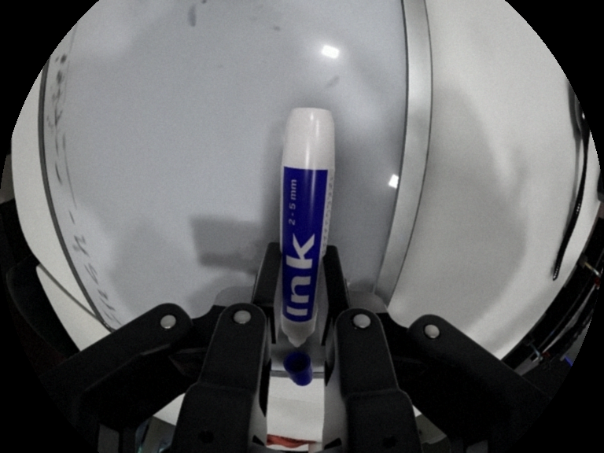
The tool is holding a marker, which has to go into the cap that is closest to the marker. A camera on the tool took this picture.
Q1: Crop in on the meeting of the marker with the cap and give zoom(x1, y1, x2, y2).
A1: zoom(250, 290, 350, 390)
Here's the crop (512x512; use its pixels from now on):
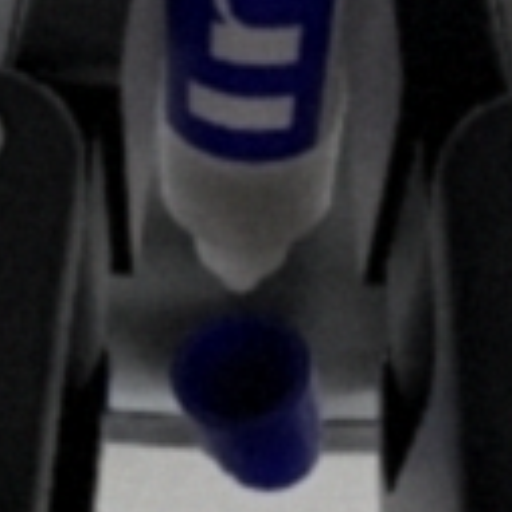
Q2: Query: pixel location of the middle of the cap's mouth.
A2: (240, 369)
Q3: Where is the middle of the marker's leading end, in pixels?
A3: (239, 278)
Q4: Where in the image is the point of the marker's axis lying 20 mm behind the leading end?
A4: (247, 174)
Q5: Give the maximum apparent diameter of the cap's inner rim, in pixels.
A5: 116 px
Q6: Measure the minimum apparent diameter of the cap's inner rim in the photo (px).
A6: 94 px
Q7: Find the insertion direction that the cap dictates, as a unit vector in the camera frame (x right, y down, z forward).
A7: [0.15, 0.91, 0.40]
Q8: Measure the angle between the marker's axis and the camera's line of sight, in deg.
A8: 33°
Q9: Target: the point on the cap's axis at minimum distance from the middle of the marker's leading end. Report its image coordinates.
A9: (208, 283)
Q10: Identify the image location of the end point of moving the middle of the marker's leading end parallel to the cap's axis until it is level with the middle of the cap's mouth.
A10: (267, 364)
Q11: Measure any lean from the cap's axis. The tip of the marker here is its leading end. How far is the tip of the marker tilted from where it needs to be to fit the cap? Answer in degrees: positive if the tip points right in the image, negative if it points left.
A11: -11°
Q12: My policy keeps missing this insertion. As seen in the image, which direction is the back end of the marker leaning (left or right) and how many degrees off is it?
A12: Right, 11 degrees
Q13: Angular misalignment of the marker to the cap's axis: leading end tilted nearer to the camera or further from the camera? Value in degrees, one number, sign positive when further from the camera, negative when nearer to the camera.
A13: 4
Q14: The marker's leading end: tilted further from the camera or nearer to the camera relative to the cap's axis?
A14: Further
